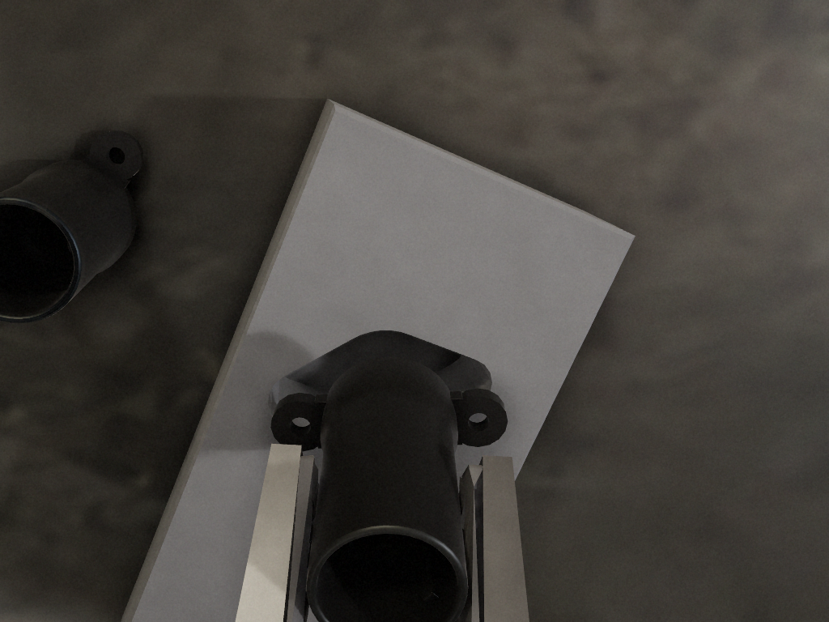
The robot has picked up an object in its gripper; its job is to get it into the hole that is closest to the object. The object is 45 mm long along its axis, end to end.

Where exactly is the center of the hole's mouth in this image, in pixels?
(381, 392)

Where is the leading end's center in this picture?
(389, 415)

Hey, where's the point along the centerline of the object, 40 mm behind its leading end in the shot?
(387, 567)

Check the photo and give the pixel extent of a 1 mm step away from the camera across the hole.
4.6

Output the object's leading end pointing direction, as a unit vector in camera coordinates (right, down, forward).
[-0.02, -0.41, 0.91]

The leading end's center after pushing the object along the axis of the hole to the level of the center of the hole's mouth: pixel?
(380, 383)

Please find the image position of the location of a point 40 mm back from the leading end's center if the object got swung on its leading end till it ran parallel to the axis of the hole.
(422, 532)

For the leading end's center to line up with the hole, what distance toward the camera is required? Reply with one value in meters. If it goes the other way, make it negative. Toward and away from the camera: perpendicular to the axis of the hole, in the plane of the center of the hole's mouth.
-0.0021

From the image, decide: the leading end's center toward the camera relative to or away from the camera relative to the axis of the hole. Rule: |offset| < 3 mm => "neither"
neither

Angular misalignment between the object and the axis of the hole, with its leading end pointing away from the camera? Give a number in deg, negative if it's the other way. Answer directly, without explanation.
-6.0

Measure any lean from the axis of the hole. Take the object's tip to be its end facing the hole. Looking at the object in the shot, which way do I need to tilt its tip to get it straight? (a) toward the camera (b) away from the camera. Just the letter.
b

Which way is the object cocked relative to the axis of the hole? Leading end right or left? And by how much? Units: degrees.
Right, 8.4°

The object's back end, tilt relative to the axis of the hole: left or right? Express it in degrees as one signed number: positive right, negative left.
-8.4

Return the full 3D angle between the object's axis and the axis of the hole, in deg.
10.3°
